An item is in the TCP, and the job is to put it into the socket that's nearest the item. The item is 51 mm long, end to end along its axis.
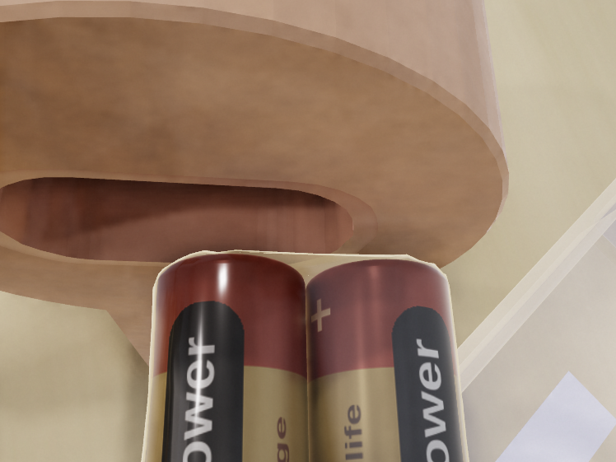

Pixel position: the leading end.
[306, 267]
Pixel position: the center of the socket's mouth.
[177, 228]
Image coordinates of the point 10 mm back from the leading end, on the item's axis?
[308, 368]
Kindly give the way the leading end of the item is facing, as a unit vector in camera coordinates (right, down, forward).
[-0.03, -0.91, 0.41]
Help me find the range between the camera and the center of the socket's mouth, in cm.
6.6 cm
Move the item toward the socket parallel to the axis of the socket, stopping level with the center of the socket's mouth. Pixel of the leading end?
[306, 244]
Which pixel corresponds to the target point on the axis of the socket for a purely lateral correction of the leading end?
[176, 252]
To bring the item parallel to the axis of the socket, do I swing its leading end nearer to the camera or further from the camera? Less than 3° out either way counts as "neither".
neither
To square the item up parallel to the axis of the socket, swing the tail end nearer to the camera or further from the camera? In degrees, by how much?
further, 1°
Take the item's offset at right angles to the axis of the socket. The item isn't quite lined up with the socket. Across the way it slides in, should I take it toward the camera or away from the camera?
toward
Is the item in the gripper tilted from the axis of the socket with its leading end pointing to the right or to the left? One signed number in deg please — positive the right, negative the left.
0
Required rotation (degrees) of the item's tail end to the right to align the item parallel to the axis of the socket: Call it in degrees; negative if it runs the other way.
0
